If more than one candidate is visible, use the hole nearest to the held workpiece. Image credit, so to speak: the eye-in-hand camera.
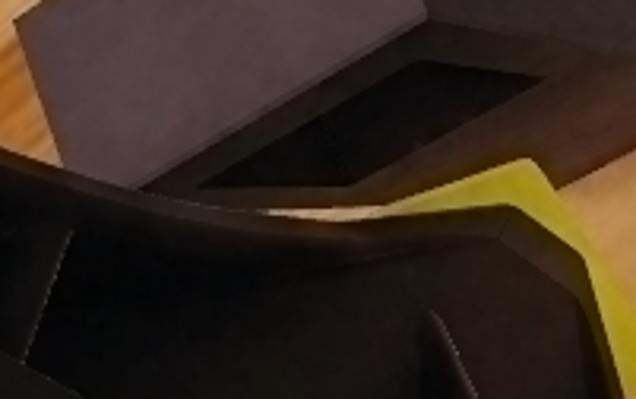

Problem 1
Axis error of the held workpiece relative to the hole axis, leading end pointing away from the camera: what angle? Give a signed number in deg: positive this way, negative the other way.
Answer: 3
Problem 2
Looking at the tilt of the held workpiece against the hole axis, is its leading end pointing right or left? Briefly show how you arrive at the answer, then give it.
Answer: Leading end at [378, 245]
10 mm back along its center line: [424, 322]
If it were straight, that would be at [410, 329]
The difference has a component of 15.6 px right
At about 9.24 px/mm, that's 15.6 / 9.24 = 1.7 mm
Its rear end leans asin(1.7 / 10) = 10° that way, so its leading end points left
Final answer: left
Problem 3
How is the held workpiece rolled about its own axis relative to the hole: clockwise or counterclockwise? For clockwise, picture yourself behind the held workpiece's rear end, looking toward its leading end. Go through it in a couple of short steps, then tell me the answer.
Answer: Across its leading end, its midline runs from [307, 311] to [456, 174]
Matched to the hole, that would run from [288, 316] to [473, 170]
So it's rolled about 13° counterclockwise
Final answer: counterclockwise
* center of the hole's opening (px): [379, 130]
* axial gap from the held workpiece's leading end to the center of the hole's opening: 12.2 mm
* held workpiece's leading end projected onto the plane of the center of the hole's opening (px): [339, 145]
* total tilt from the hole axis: 10°
